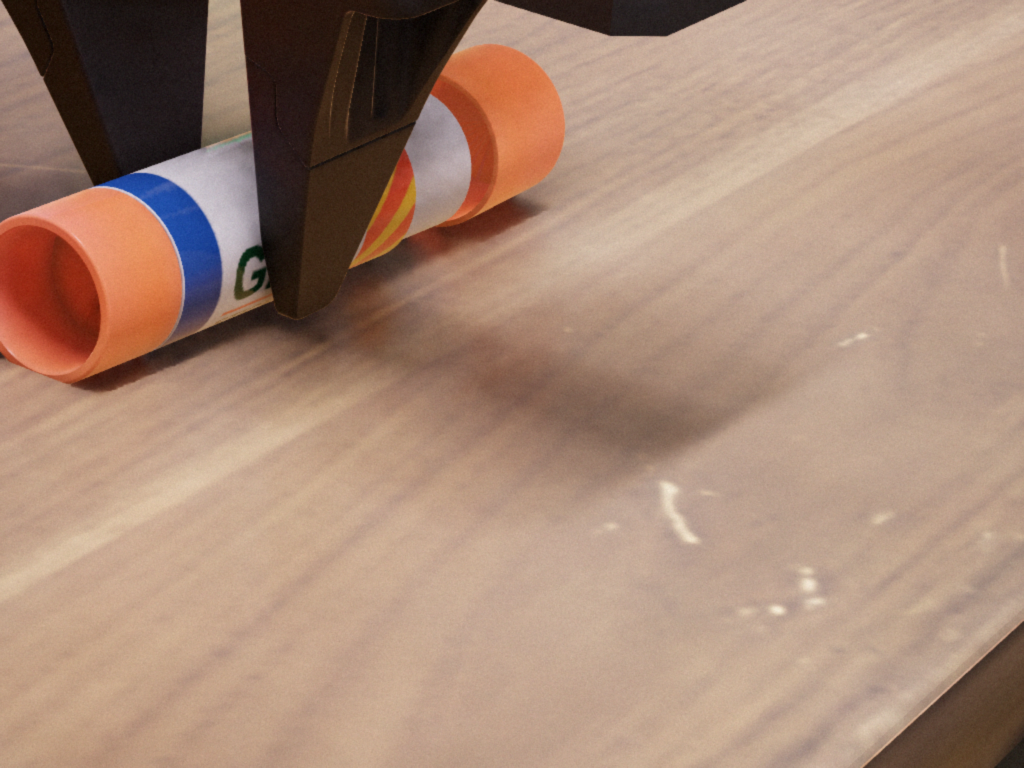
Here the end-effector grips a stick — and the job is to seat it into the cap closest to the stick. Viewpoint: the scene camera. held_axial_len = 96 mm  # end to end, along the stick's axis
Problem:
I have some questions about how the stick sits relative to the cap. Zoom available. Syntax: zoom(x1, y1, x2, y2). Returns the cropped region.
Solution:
zoom(100, 0, 640, 540)
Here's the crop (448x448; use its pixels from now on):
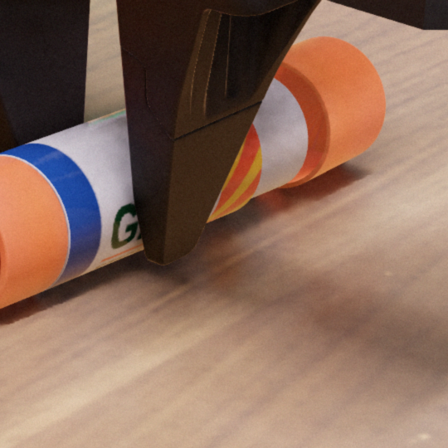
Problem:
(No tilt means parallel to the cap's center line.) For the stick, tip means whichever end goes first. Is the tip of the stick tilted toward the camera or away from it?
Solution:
toward
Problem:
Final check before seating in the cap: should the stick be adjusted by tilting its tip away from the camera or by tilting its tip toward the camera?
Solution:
It should be adjusted by tilting its tip 4° away from the camera.
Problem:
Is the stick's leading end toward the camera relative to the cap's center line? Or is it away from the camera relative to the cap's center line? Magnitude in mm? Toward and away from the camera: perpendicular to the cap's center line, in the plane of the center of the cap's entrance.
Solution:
Away, 0.4 mm
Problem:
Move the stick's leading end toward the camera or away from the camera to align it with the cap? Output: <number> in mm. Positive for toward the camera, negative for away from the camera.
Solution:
0.4
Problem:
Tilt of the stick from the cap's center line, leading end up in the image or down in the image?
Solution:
Down
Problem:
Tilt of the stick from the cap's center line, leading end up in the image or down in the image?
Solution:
Down
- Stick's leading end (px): (259, 130)
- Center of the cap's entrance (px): (273, 124)
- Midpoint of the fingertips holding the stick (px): (96, 233)
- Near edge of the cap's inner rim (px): (320, 102)
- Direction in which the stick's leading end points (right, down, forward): [0.56, -0.27, 0.78]
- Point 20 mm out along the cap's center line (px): (222, 147)
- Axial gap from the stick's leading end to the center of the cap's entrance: 4.8 mm
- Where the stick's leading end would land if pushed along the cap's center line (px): (271, 124)
